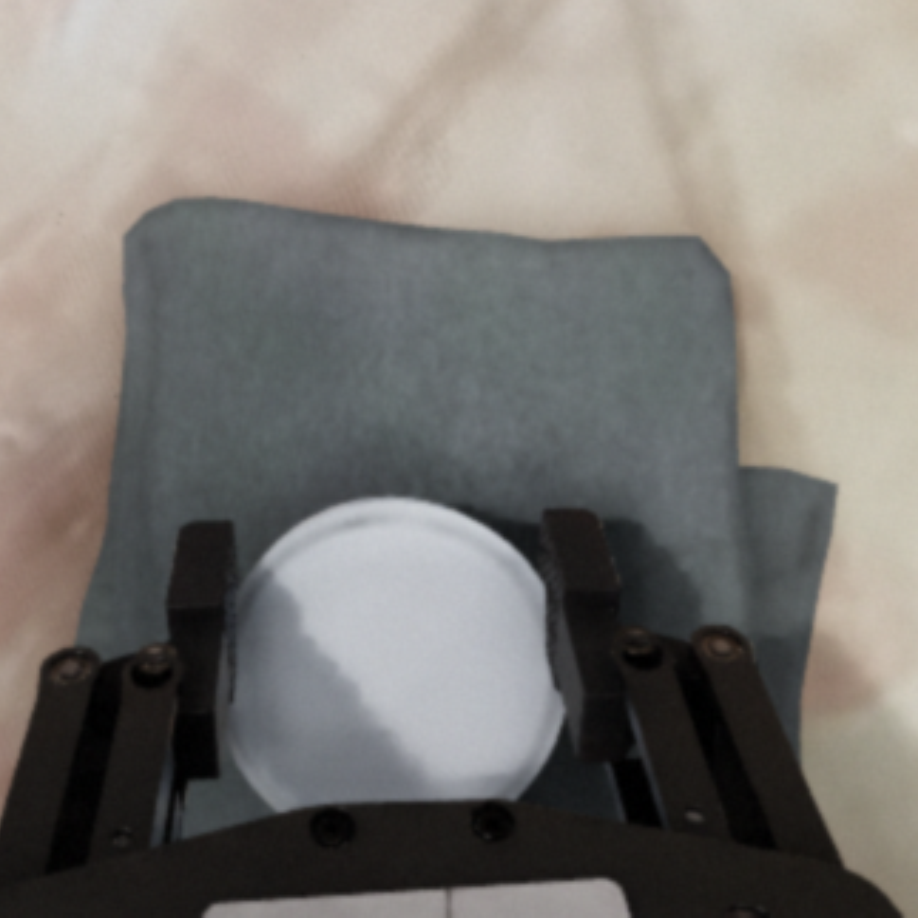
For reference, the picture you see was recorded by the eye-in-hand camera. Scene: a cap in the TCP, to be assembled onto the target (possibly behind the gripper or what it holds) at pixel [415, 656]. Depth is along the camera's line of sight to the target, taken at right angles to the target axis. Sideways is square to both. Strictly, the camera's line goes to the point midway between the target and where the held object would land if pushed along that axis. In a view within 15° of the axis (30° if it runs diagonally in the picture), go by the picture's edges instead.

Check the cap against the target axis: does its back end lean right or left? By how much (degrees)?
right, 12.1°
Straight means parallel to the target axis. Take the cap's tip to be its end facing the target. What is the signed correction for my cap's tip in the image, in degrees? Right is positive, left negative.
12.1°
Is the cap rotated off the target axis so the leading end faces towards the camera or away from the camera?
away
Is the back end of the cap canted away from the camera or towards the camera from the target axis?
towards
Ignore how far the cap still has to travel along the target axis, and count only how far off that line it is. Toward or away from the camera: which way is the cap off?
Toward the camera
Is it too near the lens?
Yes
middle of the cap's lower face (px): (388, 656)
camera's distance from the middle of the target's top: 19.5 cm
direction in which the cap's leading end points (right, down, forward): [-0.03, -0.05, 1.00]
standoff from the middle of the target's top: 15.5 mm
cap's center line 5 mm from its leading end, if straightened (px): (381, 668)
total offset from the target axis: 5.5 mm
